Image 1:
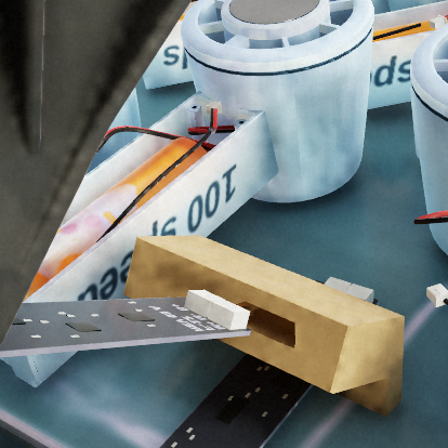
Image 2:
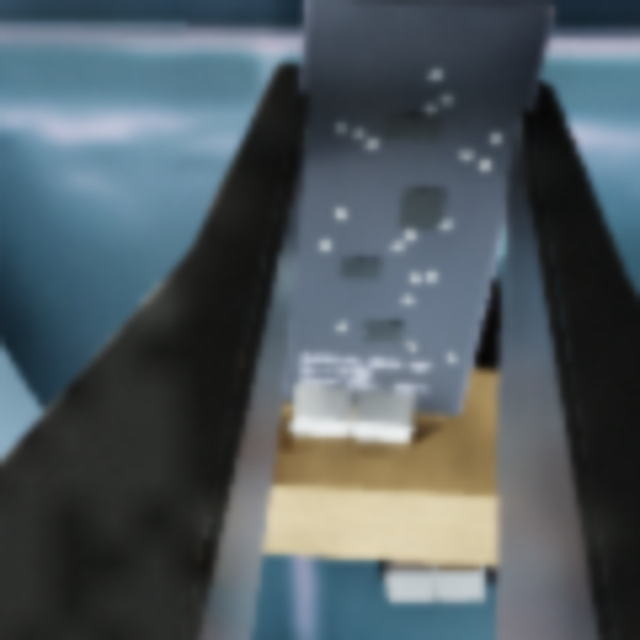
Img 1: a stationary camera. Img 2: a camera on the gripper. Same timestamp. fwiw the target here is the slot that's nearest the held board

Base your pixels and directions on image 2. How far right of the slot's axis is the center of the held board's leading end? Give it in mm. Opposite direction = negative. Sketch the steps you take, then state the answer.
Leading end at (370, 421), slot at (358, 432)
Gap along the axis ≈ 13.0 mm
Pushed straight in, it lands at (373, 461)
Its miss has a component of 13.0 px right
Scale that way ≈ 8.63 px/mm
Offset = 13.0 / 8.63 = 1.5 mm
Answer: 1.5
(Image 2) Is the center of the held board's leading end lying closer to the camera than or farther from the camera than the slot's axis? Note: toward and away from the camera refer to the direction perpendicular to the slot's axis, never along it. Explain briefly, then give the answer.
Image 2: leading end at (370, 421), slot at (358, 432)
Image 1: leading end at (219, 307), slot at (258, 319)
Let g be the gap along the axis, d the offset away from image 2's camera, and s the offset to the right in image 2
s ≈ 1.5 mm
In image 2 it looks 1.0 mm out along the axis: 0.33 g + 0.94 d - 0.01 s = 1.0
In image 1 it looks 7.6 mm out along the axis: 0.56 g + 0.27 d + 0.78 s = 7.6
Solving: g = 13.2 mm, d = -3.6 mm
Answer: closer
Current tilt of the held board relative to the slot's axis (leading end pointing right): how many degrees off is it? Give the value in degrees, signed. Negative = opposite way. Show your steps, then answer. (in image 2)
Leading end at (370, 421)
50 mm back along its center line: (398, 241)
If it were straight, that would be at (356, 232)
The difference has a component of 41.2 px right
At about 10.66 px/mm, that's 41.2 / 10.66 = 3.9 mm
Its back end leans asin(3.9 / 50) = 4° that way, so its leading end points left
Answer: -4
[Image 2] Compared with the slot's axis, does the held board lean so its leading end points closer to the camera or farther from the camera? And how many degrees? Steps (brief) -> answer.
If it were straight, the held board would be seen about 20° from end-on
It's seen about 19° from end-on
Its back end leans 20 - 19 = 1° closer to the camera, so its leading end points farther from the camera
Answer: farther, 1 degree
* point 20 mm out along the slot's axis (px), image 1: (203, 328)
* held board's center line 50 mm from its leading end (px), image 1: (29, 316)
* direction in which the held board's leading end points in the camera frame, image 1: [0.67, 0.06, 0.74]
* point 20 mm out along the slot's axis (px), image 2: (352, 368)
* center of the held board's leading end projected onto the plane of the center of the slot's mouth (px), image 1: (254, 302)
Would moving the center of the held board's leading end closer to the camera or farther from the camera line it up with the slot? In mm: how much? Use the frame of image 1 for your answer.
closer, 0.4 mm
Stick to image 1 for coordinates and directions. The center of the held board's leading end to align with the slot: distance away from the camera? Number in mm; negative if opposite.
-0.4
